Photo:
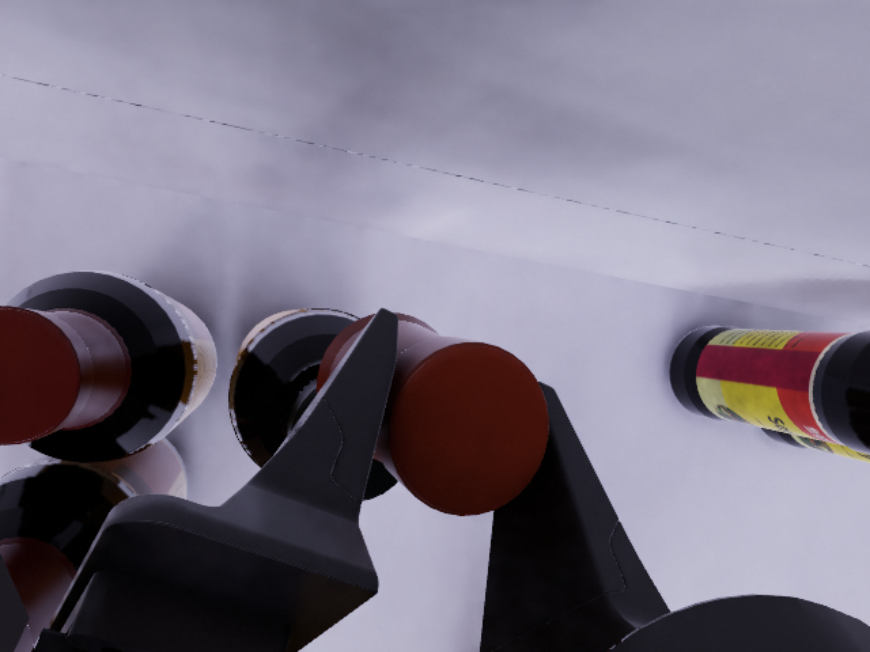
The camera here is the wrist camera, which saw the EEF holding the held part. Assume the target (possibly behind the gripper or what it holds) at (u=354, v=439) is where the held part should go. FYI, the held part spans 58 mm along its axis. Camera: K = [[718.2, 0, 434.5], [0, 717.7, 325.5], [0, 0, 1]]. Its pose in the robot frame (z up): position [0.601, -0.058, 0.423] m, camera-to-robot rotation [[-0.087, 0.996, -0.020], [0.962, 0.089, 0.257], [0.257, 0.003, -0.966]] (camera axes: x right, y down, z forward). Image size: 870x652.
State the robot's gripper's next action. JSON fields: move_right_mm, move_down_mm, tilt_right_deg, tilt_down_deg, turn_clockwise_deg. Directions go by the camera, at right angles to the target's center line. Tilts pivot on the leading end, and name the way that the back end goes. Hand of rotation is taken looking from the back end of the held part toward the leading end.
{"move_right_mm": -8.8, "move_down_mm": 13.9, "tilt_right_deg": -5, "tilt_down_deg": -3, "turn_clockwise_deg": 0}
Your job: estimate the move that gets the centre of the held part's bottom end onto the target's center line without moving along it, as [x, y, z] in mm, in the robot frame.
[14.7, -7.5, 0.0]
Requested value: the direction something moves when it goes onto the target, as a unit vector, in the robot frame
[0.00, 0.00, -1.00]
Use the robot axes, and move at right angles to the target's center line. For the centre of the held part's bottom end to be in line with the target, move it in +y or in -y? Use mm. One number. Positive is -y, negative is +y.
7.5
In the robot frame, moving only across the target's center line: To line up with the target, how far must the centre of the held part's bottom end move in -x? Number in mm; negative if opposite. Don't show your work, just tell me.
-14.7
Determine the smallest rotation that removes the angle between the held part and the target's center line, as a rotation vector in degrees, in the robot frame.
[5, -2, 0]
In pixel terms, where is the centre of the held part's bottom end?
(389, 386)
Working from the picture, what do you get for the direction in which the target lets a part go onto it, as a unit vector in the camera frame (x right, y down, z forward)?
[-0.26, 0.00, 0.97]
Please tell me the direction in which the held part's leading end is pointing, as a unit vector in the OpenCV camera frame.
[-0.34, -0.05, 0.94]
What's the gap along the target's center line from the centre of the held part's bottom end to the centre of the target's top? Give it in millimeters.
Can't tell exactly when looking along the axis: probably 0 to 11 mm. A look from the side would help.
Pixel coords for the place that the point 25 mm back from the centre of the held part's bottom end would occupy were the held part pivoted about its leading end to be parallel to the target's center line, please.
(411, 396)
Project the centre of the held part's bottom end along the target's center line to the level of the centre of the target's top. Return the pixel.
(387, 385)
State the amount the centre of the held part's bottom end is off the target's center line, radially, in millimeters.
16.5
